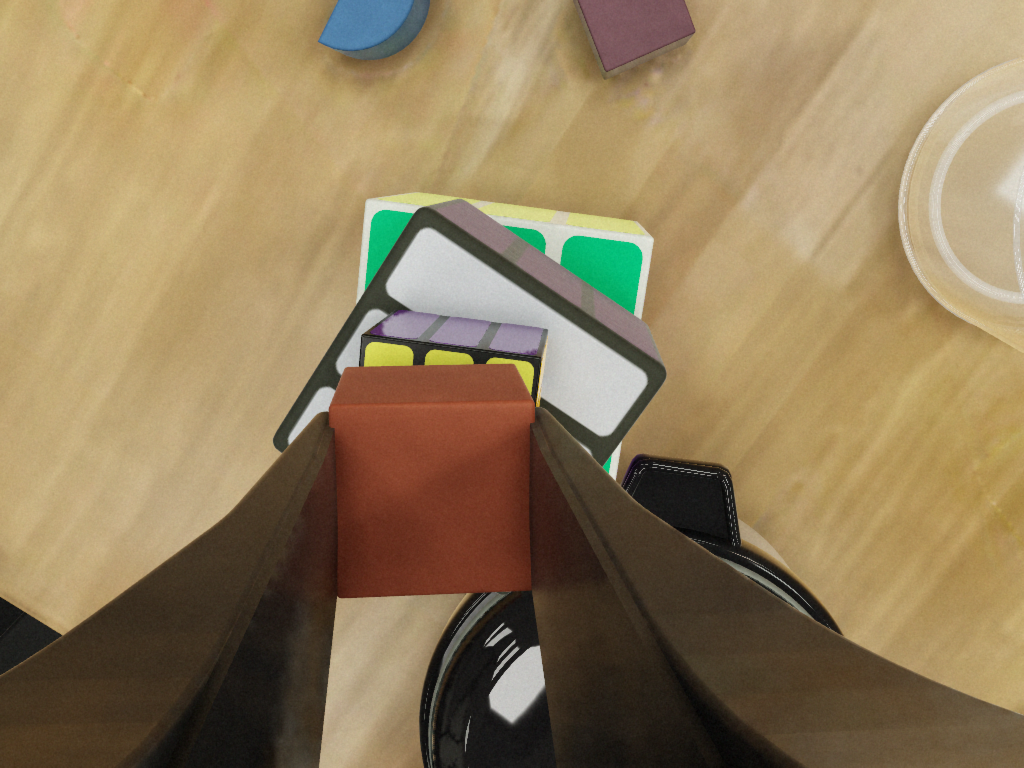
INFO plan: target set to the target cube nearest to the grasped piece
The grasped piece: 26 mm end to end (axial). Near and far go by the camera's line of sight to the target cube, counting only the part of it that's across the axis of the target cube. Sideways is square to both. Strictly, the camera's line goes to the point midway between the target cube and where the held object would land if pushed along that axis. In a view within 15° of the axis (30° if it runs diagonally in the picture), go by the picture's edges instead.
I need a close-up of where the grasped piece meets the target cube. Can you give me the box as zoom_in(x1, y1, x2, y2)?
zoom_in(230, 190, 580, 540)
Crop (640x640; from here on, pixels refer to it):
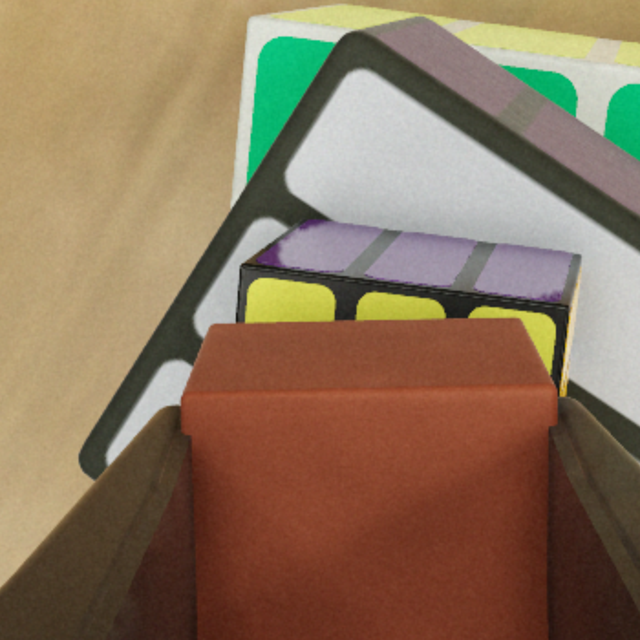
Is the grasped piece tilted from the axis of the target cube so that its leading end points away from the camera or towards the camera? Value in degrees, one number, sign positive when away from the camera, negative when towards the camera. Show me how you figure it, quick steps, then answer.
Leading end at (369, 470)
20 mm back along its center line: (373, 544)
If it were straight, that would be at (327, 547)
The difference has a component of 22.6 px towards the camera
At about 13.09 px/mm, that's 22.6 / 13.09 = 1.7 mm
Its back end leans asin(1.7 / 20) = 5° that way, so its leading end points away from the camera
Answer: +5
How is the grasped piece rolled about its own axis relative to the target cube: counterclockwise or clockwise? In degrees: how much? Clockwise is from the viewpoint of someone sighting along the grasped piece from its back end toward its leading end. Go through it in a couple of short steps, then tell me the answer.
Across its leading end, its midline runs from (213, 474) to (523, 465)
Matched to the target cube, that would run from (214, 456) to (522, 483)
So it's rolled about 7° counterclockwise
Answer: Counterclockwise, 7 deg
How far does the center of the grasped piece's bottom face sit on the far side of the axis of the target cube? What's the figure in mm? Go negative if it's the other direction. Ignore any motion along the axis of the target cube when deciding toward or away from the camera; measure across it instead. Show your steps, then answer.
Leading end at (369, 470), target cube at (387, 445)
Gap along the axis ≈ 7.0 mm
Pushed straight on, it lands at (382, 447)
Its miss has a component of 4.6 px away from the camera
Scale that way ≈ 11.03 px/mm
Offset = 4.6 / 11.03 = 0.4 mm
Answer: +0.4
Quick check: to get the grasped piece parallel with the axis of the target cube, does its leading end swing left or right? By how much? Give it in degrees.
Right, 8 deg
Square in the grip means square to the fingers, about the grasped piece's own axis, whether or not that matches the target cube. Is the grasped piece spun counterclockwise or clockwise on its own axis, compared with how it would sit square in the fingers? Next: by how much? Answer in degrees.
0 deg
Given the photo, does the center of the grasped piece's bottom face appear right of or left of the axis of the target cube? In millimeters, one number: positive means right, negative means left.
-0.3
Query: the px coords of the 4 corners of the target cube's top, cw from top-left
(238, 262), (571, 305), (531, 622), (211, 578)
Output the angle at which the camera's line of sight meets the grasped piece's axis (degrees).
16 deg
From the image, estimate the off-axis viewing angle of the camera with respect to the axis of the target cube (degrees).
17 deg
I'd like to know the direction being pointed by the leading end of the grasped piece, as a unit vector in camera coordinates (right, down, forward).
[-0.09, -0.21, 0.97]
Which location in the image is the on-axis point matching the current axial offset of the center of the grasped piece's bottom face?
(375, 467)
